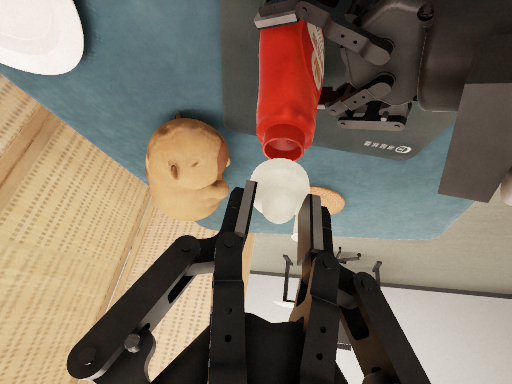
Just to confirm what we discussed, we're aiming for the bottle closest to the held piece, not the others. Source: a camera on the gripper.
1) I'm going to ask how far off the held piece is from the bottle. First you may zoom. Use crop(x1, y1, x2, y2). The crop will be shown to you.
crop(180, 110, 340, 270)
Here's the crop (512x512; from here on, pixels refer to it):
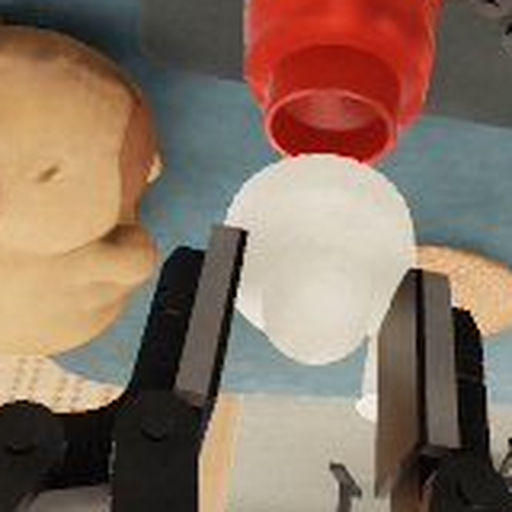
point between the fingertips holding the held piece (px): (315, 302)
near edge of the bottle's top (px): (334, 88)
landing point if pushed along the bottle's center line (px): (329, 132)
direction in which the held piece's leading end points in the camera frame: [0.09, -0.57, 0.81]
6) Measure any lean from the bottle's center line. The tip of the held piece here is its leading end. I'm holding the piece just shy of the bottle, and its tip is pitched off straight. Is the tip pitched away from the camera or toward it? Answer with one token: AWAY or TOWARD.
AWAY
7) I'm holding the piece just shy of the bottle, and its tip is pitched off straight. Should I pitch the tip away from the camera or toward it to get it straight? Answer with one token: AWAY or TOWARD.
TOWARD
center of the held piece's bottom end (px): (317, 236)
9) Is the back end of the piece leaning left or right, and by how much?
Right, 3°
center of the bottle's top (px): (329, 132)
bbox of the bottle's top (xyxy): [261, 88, 398, 170]
